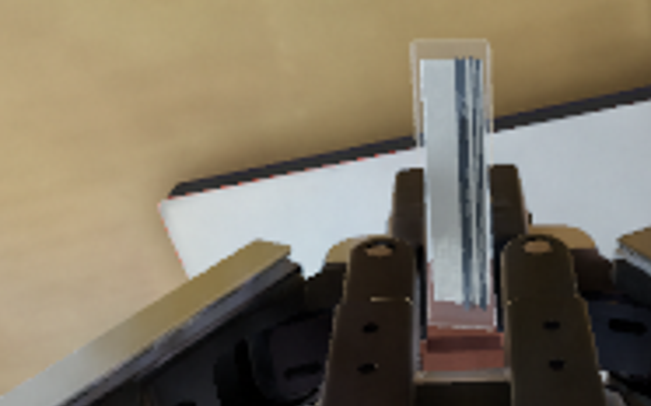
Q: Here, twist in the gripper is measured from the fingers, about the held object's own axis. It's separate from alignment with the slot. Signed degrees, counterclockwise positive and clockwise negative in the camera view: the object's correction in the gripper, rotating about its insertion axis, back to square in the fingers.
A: 12°
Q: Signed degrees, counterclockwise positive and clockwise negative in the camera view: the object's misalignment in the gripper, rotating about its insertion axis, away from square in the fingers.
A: -12°
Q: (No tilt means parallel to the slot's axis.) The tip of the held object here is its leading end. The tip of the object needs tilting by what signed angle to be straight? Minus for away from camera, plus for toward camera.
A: -7°
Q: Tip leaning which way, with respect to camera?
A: Toward the camera.
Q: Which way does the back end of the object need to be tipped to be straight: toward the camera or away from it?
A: The back end needs to be tipped toward the camera.
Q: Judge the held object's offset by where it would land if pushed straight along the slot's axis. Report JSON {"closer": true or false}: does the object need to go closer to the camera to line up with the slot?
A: {"closer": true}
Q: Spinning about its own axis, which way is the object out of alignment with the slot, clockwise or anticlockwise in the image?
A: It's out clockwise.
